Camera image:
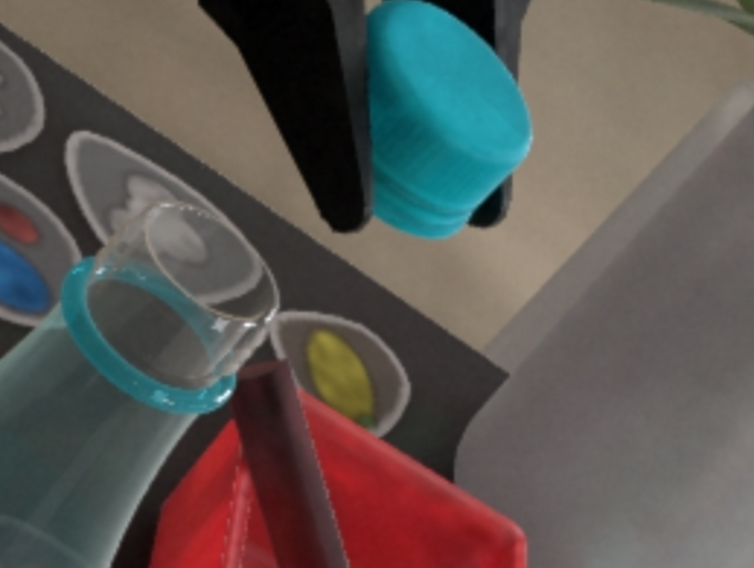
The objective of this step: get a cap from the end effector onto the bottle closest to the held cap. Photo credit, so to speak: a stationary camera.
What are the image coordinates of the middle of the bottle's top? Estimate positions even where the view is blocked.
[209, 262]

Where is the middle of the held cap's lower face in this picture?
[380, 149]

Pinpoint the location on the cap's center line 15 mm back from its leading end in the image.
[447, 85]

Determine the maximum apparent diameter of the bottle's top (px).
168 px

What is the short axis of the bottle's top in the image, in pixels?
83 px

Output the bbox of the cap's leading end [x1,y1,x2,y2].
[292, 60, 465, 240]

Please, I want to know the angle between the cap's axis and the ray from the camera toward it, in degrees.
61 degrees

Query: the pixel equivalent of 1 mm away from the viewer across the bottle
3.5

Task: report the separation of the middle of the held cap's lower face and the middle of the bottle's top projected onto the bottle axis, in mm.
25.5 mm

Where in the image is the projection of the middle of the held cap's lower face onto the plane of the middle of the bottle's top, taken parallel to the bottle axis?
[278, 267]

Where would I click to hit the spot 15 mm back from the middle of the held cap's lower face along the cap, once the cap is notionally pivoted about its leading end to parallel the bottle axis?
[443, 76]

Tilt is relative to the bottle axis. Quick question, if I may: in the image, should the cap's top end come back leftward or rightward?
It should come back 5° leftward.

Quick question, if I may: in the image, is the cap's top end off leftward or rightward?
It is off 5° rightward.

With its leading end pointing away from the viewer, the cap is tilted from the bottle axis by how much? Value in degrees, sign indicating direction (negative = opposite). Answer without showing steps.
4

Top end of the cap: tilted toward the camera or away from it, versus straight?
Toward

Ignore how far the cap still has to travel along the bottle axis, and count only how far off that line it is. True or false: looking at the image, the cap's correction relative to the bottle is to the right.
False

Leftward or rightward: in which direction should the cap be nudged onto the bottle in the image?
Leftward

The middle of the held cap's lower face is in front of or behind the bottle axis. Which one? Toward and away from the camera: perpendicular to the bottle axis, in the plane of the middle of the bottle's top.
Behind
